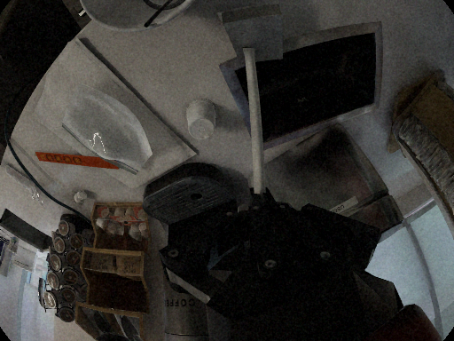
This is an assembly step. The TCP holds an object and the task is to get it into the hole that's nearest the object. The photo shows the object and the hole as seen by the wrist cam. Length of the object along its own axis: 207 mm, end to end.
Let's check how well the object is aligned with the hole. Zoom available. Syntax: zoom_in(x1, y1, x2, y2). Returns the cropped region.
zoom_in(210, 0, 310, 100)
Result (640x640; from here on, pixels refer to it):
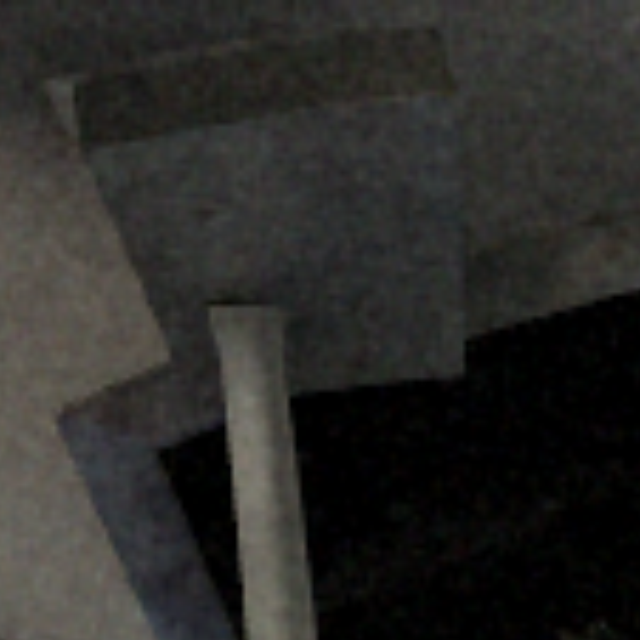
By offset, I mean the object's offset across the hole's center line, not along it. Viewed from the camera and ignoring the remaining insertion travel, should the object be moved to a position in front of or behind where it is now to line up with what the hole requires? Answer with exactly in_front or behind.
behind
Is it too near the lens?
Yes
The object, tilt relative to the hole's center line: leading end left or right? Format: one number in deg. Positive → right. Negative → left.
+1
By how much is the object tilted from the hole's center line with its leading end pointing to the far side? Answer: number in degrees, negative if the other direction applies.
+4
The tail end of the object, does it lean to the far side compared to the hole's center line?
No
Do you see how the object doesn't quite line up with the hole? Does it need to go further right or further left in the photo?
It needs to go further left.
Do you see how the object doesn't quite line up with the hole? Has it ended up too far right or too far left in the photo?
It's ended up too far right.
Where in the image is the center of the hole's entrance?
(235, 307)
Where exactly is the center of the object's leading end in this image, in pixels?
(245, 306)
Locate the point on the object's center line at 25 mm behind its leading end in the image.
(260, 423)
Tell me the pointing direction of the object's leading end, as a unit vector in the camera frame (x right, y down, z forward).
[-0.04, -1.00, 0.08]
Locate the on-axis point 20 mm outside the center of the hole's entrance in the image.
(249, 402)
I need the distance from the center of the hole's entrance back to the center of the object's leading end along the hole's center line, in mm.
2.3
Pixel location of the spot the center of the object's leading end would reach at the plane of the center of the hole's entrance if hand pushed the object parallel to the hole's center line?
(244, 295)
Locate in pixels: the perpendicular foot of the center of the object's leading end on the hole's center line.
(237, 317)
